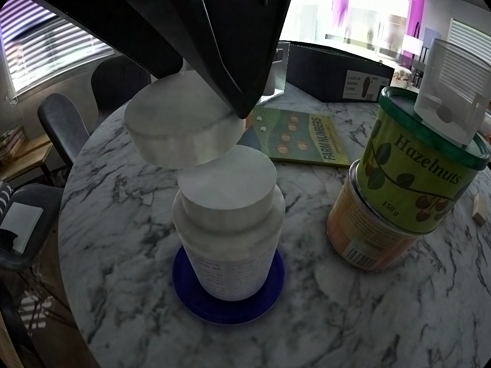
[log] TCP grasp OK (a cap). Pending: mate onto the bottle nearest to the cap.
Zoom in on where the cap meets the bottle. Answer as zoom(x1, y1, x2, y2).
zoom(90, 0, 370, 280)
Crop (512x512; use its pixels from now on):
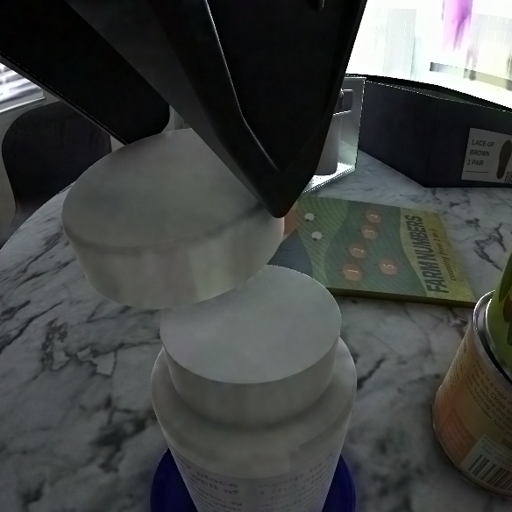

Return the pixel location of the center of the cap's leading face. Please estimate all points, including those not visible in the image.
(180, 230)

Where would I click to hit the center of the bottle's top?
(250, 312)

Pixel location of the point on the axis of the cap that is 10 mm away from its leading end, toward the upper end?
(172, 193)

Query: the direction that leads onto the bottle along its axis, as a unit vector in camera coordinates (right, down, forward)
[-0.02, 0.73, 0.69]

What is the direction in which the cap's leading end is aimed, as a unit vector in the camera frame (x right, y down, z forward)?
[-0.01, 0.57, 0.82]

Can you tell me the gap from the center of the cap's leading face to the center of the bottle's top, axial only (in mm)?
15

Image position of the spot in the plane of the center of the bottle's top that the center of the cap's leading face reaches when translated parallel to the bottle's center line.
(188, 283)

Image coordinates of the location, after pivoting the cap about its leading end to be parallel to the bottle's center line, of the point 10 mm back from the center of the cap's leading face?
(175, 189)

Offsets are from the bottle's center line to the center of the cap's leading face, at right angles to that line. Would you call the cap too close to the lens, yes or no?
No

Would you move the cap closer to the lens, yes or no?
Yes

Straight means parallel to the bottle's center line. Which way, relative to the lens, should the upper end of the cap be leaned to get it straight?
Away from the lens

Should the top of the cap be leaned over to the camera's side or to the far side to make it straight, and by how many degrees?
To the far side, 11 degrees.

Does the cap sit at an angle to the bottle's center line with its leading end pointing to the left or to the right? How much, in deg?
3° right

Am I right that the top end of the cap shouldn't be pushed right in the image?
No
